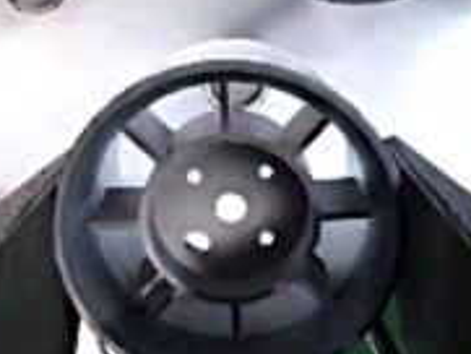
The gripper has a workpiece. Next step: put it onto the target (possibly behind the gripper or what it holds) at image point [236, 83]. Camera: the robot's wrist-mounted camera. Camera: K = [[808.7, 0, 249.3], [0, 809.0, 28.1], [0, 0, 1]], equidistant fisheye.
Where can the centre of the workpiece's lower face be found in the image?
(232, 159)

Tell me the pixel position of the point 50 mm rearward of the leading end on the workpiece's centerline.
(229, 239)

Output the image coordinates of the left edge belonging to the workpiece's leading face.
(112, 155)

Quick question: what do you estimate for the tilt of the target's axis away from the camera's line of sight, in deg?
15°

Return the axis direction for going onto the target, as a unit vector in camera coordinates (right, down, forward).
[-0.01, -0.20, 0.98]

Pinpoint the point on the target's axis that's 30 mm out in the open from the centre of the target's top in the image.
(235, 117)

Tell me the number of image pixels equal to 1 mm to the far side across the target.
3.7

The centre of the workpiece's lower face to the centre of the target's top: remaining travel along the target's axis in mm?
Can't tell exactly from this far: about 31 to 53 mm. A closer look would help.

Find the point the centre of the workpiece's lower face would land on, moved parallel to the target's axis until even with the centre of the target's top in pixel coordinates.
(233, 103)

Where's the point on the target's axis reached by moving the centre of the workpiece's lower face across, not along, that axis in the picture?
(235, 134)

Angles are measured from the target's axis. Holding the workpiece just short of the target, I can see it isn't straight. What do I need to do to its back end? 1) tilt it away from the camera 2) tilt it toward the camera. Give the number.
1

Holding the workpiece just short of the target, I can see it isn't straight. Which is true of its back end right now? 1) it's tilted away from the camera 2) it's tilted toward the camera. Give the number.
2

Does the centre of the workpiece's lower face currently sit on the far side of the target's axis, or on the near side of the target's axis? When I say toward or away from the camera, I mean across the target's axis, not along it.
Far side

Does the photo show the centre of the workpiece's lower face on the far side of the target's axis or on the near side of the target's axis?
Far side
